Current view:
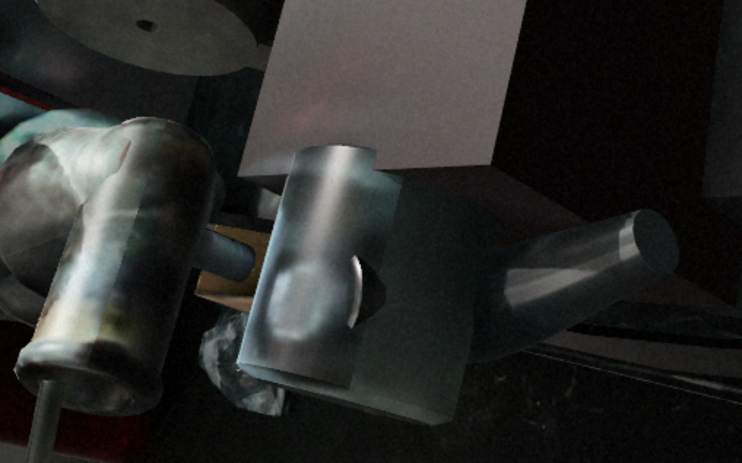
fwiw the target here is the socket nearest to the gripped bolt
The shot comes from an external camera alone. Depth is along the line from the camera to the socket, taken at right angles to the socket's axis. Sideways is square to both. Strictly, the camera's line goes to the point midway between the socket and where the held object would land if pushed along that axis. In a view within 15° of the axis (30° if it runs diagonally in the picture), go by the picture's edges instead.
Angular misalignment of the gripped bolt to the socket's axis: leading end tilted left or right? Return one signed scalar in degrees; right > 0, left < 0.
-5
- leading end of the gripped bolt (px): (53, 380)
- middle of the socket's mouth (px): (148, 26)
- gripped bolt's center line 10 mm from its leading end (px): (42, 439)
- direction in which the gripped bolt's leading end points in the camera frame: [0.08, -0.94, 0.33]
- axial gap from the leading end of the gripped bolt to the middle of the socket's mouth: 71.7 mm
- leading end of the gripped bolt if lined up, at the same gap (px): (43, 378)
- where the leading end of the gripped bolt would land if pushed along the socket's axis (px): (156, 28)
